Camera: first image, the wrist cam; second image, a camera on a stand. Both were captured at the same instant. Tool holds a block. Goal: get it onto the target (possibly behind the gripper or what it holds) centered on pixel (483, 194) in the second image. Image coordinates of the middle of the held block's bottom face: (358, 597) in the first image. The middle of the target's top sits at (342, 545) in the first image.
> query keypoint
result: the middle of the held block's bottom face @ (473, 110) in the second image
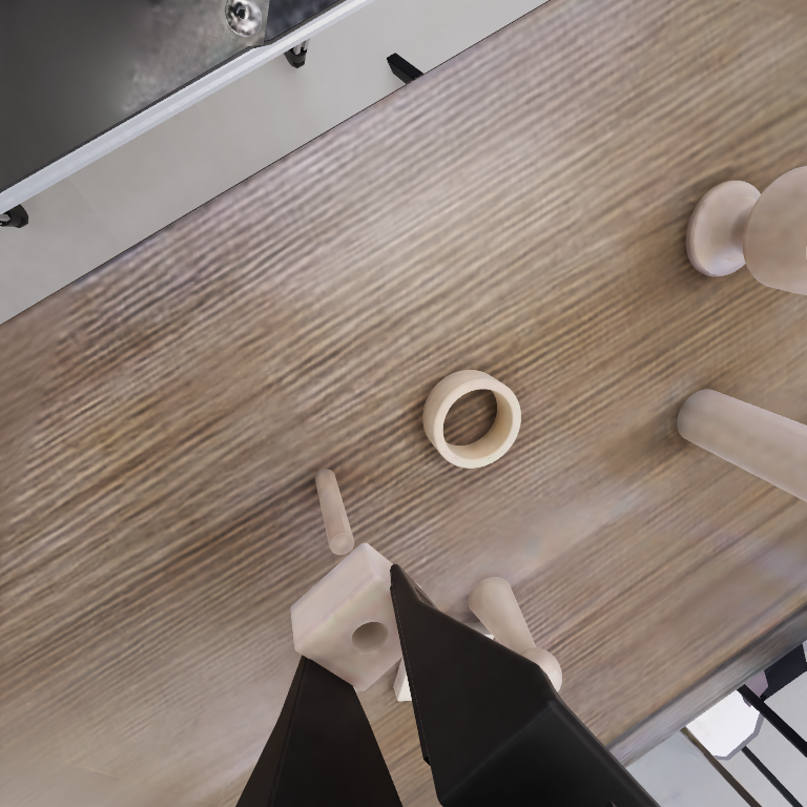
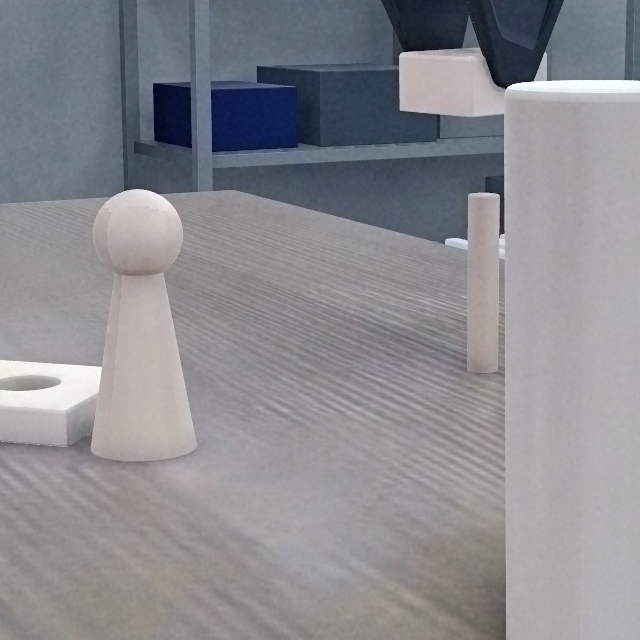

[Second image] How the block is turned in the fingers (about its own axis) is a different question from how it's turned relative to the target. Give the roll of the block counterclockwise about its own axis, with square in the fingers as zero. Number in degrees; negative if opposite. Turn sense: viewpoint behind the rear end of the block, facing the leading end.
+1

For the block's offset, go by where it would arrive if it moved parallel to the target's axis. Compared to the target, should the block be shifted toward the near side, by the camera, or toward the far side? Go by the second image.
Toward the far side, 1.4 mm.

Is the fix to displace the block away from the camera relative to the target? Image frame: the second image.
Yes

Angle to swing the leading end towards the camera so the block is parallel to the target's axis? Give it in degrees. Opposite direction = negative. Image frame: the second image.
+1

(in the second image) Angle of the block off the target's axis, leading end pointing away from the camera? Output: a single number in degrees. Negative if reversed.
+1

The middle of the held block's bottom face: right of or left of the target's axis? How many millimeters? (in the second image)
Left, 3.1 mm

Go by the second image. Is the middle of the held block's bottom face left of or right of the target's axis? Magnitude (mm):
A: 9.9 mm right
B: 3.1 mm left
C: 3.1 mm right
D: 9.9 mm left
B

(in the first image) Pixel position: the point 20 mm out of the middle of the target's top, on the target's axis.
(351, 583)

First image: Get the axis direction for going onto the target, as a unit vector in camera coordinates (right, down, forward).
[-0.26, -0.32, 0.91]

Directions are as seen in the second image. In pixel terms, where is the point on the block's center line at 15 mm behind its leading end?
(473, 54)

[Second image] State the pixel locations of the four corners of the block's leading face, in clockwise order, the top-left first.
(397, 110), (475, 103), (550, 109), (471, 117)

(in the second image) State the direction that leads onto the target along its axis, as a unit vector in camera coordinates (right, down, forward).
[0.01, 0.98, 0.19]

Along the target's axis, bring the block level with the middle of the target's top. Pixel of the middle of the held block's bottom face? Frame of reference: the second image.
(472, 194)

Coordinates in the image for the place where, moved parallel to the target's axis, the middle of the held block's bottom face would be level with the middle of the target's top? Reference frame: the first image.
(346, 552)

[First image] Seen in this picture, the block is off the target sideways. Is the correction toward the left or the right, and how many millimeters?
Toward the left, 0.7 mm
